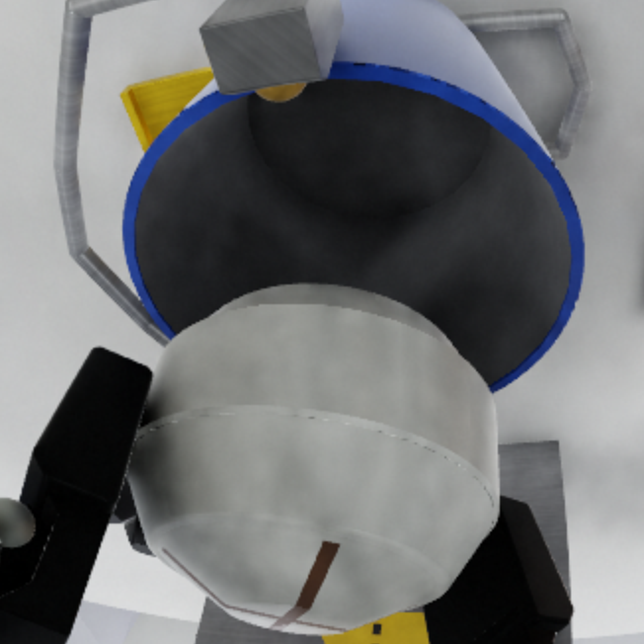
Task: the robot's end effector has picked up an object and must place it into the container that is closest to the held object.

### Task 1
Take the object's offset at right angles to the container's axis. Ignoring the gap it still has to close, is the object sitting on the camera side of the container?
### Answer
No
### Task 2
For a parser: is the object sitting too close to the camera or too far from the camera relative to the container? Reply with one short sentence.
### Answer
It is too far from the camera.
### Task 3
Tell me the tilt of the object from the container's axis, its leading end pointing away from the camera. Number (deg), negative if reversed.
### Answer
-1.3
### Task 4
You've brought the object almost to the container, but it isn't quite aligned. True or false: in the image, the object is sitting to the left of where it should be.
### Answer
True
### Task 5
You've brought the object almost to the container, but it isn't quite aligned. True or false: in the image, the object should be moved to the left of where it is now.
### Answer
False
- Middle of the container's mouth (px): (347, 288)
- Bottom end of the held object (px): (328, 375)
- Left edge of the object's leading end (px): (196, 354)
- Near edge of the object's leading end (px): (341, 278)
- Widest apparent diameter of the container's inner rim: 439 px
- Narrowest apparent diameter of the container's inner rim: 333 px
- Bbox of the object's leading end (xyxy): [196, 276, 465, 444]
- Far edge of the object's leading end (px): (318, 442)
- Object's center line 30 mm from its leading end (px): (293, 586)
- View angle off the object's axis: 53.5°
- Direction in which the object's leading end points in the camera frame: [0.17, -0.72, 0.67]
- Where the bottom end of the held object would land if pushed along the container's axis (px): (335, 324)
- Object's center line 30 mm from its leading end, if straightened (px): (292, 584)
